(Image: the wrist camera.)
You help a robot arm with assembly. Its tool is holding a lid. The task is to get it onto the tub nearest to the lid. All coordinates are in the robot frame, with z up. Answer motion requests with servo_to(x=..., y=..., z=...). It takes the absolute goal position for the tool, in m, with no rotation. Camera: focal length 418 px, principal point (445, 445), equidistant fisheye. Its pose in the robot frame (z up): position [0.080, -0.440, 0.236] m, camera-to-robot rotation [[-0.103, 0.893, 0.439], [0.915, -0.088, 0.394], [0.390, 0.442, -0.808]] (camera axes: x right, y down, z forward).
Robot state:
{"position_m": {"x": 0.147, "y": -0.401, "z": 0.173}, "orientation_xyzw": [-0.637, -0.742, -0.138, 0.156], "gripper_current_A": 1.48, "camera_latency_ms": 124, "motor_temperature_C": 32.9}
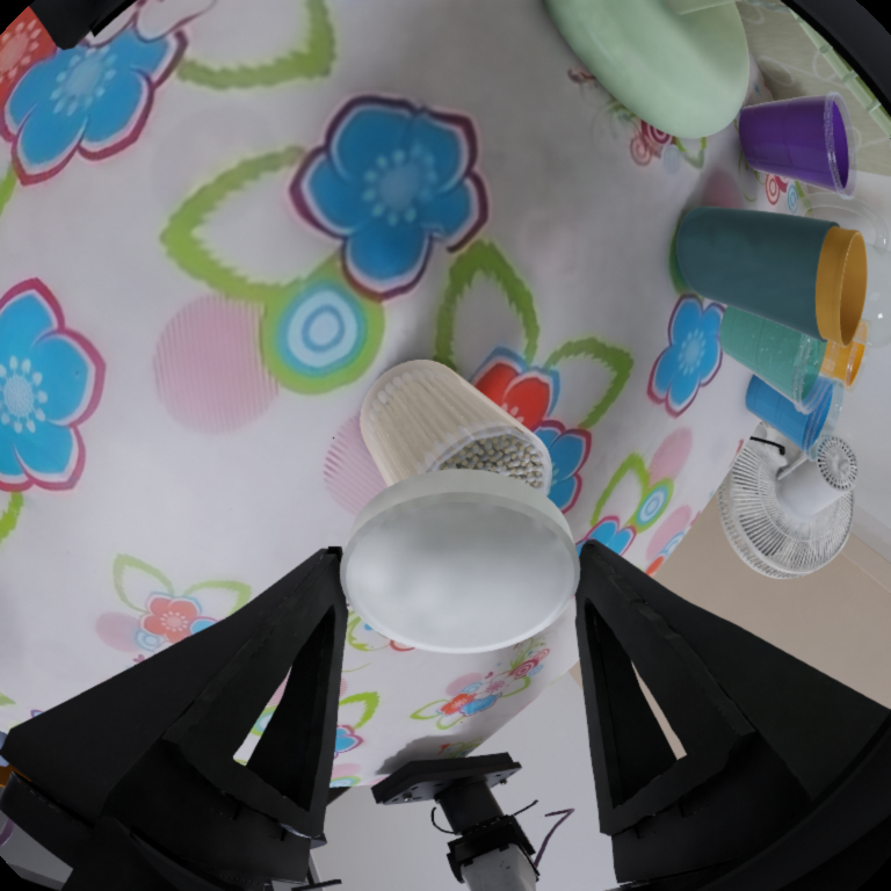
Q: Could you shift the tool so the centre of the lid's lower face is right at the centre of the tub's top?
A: servo_to(x=0.153, y=-0.376, z=0.141)
